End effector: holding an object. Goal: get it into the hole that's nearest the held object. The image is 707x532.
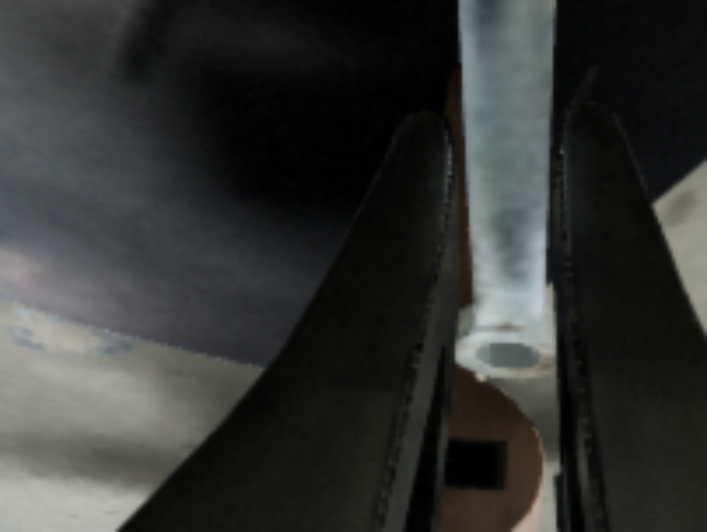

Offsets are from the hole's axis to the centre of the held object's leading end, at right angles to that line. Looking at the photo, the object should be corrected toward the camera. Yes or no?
Yes
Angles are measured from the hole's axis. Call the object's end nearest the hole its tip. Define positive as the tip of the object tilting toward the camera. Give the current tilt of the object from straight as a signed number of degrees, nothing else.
6
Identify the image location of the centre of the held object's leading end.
(510, 363)
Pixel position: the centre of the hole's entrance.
(436, 462)
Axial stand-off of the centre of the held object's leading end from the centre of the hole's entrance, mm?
11.3 mm
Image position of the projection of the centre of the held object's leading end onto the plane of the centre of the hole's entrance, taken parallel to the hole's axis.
(510, 393)
